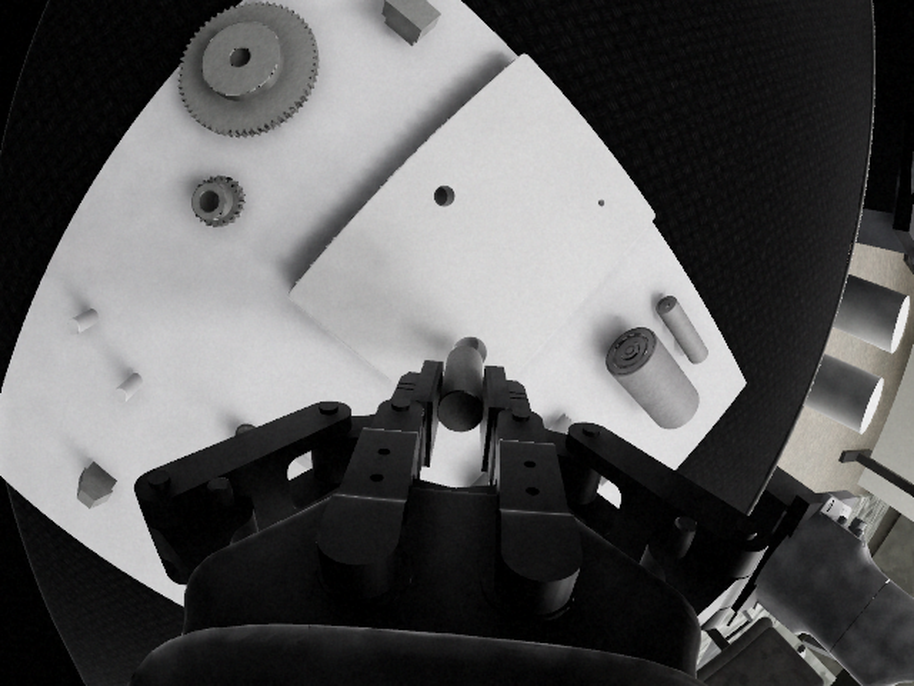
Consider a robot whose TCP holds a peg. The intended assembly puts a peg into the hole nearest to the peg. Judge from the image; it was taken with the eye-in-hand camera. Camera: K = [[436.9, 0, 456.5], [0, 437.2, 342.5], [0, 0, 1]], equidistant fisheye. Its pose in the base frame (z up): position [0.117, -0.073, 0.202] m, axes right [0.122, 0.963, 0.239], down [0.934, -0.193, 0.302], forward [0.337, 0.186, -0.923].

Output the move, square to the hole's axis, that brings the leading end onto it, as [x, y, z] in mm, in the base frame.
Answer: [1.1, 4.9, 0.0]
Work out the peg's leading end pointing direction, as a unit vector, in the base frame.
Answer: [0.05, 0.28, -0.96]
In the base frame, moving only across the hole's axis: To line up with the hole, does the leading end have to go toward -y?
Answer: No
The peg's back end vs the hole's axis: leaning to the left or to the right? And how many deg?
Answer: Left, 16.5 degrees
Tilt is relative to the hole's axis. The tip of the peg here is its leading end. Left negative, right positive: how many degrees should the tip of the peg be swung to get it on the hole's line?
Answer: -16.5°
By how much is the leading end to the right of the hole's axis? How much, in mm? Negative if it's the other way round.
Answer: -5.0
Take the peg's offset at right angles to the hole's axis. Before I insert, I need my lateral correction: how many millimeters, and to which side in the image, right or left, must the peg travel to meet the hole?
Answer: 5.0 mm, right
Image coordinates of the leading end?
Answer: (464,362)
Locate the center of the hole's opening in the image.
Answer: (469,354)
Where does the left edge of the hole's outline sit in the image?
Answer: (451,355)
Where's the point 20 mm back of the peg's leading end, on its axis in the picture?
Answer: (463,379)
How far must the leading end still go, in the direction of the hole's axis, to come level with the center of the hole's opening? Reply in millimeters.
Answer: 10.9 mm
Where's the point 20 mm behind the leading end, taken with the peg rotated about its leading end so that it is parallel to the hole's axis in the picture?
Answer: (477,379)
